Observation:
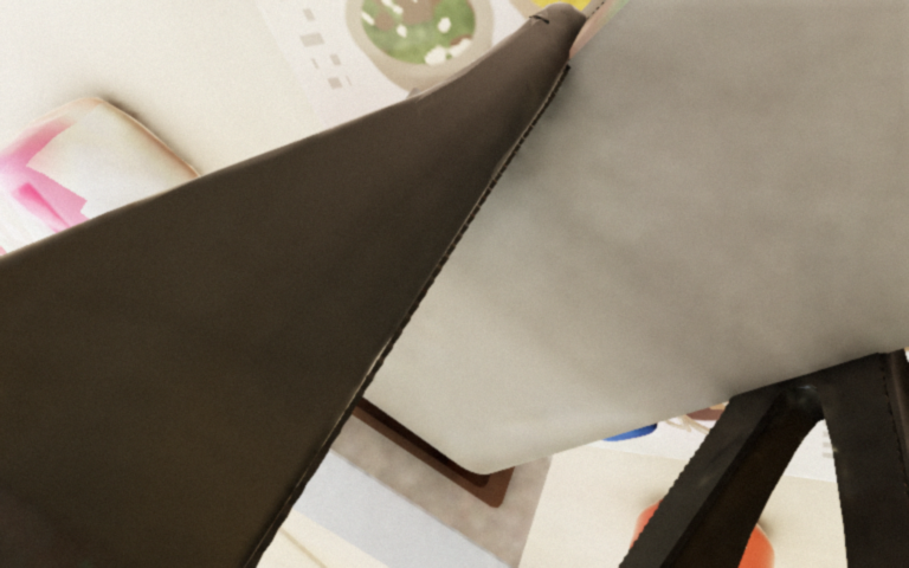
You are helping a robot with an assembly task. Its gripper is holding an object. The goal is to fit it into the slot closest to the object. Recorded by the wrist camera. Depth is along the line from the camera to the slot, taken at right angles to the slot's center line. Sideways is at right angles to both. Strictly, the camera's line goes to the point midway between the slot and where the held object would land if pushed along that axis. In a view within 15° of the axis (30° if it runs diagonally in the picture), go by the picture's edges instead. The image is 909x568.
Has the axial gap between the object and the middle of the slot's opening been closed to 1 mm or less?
no

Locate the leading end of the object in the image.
[403, 376]

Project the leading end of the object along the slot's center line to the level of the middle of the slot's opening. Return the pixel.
[396, 380]

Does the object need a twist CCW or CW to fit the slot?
It needs a 2° twist CCW.

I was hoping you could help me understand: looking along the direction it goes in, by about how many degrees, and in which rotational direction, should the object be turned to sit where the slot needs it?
2° counterclockwise

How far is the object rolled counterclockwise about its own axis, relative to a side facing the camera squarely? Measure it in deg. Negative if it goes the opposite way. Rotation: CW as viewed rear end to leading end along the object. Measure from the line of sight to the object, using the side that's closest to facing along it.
25

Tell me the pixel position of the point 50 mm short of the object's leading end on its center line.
[535, 292]

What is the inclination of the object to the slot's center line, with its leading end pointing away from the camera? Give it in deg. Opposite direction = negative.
1

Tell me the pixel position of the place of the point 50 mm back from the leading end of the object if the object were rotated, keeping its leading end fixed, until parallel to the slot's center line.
[541, 296]

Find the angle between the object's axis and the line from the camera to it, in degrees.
31°

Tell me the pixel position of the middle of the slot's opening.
[410, 387]

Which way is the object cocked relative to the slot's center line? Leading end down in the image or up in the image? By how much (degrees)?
down, 1°

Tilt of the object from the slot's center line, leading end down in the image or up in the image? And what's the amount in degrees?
down, 1°

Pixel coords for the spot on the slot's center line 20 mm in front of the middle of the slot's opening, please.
[456, 362]

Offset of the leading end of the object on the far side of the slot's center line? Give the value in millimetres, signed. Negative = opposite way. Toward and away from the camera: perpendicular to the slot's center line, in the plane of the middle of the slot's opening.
-2.3

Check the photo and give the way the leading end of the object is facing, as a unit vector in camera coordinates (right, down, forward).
[-0.50, 0.39, 0.77]
